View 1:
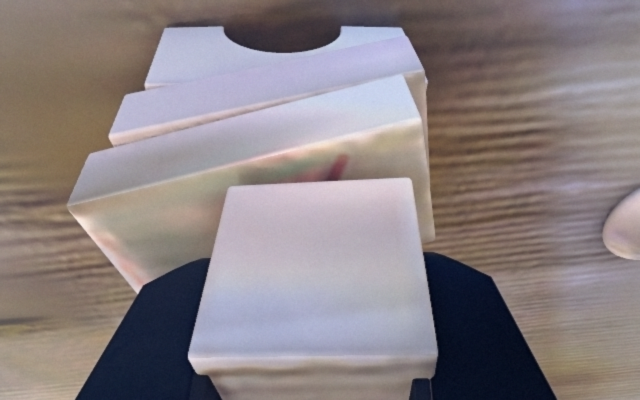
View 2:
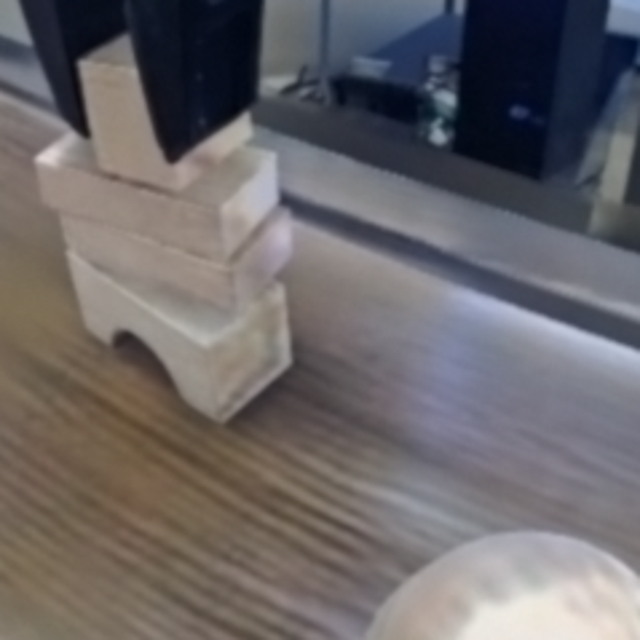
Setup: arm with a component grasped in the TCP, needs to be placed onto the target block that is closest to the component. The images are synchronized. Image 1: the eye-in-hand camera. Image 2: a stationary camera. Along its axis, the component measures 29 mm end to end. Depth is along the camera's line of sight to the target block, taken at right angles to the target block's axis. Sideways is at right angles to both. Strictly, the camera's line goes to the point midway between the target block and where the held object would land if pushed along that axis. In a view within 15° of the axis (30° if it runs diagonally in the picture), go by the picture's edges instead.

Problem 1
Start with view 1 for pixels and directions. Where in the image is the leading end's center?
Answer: (325, 239)

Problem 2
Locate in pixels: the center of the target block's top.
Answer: (264, 226)

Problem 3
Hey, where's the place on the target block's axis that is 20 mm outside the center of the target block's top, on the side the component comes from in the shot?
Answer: (263, 322)

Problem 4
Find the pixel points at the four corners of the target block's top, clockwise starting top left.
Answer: (62, 206), (423, 118), (437, 242), (145, 306)

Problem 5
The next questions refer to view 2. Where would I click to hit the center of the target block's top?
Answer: (151, 155)

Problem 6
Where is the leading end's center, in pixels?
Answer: (175, 153)

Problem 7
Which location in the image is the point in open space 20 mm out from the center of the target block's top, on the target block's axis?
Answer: (143, 83)

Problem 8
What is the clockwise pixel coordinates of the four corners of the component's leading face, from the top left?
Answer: (99, 171), (172, 120), (253, 136), (180, 192)

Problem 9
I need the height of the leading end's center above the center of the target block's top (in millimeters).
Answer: 4.1 mm

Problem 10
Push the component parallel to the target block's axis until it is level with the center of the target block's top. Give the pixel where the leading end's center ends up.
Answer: (177, 168)

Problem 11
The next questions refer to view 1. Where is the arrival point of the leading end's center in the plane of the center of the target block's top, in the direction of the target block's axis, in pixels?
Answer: (323, 223)

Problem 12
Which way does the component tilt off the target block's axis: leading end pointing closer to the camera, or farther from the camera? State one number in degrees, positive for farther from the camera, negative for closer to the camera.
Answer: -2

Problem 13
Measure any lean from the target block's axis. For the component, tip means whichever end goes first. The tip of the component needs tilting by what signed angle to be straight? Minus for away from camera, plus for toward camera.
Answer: -2°

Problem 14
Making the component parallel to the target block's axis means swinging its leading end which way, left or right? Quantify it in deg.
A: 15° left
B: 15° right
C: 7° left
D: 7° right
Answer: C

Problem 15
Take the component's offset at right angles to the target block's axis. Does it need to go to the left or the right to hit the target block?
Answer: left

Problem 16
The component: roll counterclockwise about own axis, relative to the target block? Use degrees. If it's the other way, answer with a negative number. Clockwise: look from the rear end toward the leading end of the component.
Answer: -8

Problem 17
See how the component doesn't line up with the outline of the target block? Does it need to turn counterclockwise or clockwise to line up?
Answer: counterclockwise
